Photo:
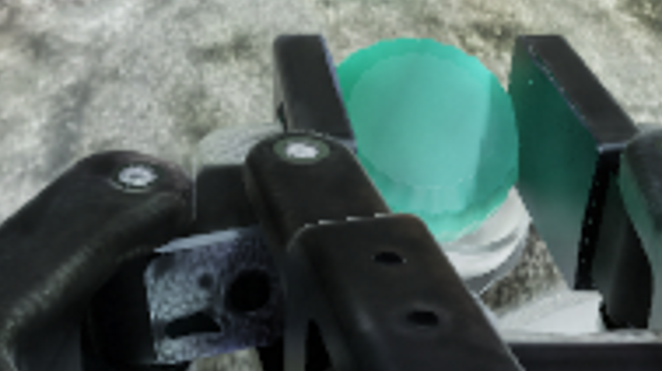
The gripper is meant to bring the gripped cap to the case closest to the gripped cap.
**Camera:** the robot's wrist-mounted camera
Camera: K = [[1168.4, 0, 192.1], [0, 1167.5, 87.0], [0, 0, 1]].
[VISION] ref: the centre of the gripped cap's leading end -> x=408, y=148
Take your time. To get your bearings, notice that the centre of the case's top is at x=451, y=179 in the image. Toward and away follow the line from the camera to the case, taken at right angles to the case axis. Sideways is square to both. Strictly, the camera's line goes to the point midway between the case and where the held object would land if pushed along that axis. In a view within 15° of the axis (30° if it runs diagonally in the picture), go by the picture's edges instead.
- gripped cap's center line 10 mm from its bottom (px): x=422, y=118
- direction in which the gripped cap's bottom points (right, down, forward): [-0.04, 0.48, 0.88]
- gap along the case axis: 7 mm
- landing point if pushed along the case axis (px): x=396, y=174

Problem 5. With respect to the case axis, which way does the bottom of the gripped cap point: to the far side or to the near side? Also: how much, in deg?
far side, 12 degrees

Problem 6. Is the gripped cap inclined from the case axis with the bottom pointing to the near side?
no
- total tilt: 12 degrees
